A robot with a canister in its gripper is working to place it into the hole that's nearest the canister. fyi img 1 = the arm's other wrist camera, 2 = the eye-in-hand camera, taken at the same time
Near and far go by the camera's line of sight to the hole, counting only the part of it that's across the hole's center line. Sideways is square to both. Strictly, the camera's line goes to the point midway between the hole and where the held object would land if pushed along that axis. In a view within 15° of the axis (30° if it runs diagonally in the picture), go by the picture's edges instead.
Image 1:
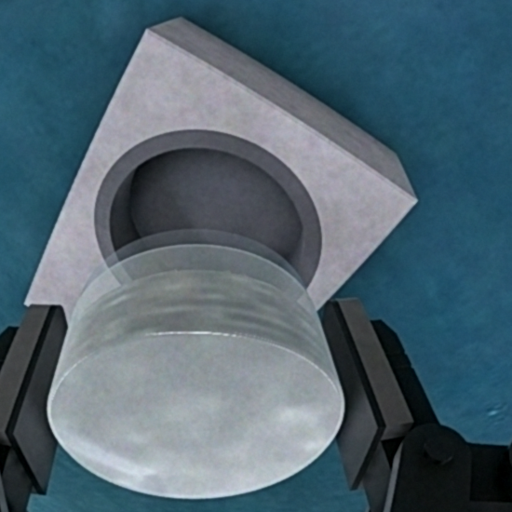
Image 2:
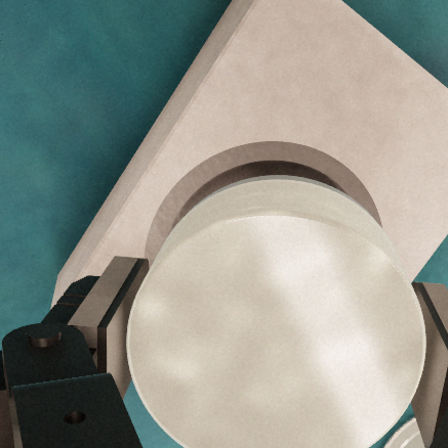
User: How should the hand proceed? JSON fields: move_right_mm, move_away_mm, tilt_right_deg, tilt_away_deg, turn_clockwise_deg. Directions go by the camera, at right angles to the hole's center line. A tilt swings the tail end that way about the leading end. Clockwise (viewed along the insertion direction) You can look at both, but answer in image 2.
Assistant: {"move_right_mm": 1.5, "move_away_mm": 6.2, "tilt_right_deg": 11, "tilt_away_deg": 7, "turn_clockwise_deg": 0}
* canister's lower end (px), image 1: (194, 329)
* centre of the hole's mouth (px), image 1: (203, 241)
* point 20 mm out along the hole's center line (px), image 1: (187, 283)
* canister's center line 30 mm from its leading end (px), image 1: (196, 433)
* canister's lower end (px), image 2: (279, 293)
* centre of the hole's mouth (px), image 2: (269, 262)
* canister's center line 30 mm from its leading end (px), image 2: (277, 353)
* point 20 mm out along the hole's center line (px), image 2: (285, 290)
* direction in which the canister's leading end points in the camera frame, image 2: [-0.03, -0.36, 0.93]
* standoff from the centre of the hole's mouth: 31.8 mm
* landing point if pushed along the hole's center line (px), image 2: (254, 247)
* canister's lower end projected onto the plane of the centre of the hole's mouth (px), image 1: (218, 256)
